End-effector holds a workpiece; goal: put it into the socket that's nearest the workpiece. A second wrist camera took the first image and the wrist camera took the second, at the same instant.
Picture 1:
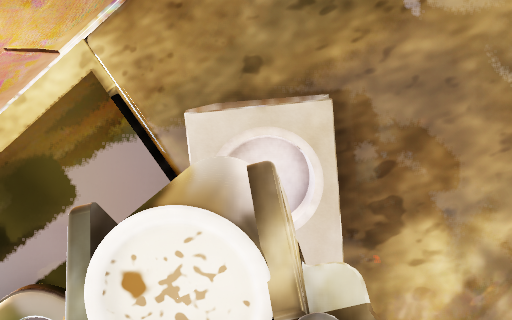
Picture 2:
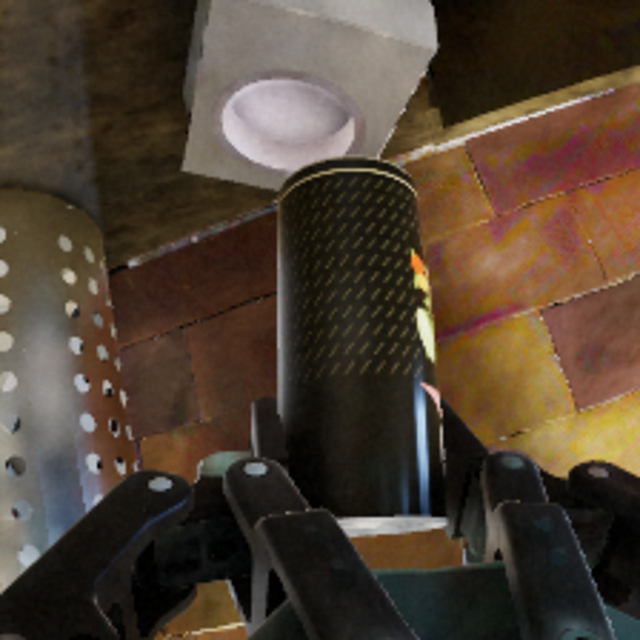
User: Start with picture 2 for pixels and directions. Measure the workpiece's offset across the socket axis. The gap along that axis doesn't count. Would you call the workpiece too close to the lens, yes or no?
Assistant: No
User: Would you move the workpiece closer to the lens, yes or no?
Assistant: Yes
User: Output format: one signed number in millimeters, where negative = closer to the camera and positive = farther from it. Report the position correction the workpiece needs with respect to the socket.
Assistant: -1.2
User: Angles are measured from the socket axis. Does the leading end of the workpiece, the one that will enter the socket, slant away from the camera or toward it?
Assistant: toward
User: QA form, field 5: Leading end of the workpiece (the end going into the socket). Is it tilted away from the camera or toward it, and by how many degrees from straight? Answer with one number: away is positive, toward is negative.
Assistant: -4°
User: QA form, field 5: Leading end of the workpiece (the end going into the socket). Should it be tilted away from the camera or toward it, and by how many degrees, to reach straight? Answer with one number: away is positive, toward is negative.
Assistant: 4°
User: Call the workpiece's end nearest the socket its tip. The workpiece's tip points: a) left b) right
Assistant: a
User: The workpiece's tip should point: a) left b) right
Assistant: b
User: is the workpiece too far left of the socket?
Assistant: no
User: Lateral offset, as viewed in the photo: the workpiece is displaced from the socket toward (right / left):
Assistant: Right
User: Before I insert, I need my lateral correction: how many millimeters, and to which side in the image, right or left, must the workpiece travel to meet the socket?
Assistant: 19.2 mm, left
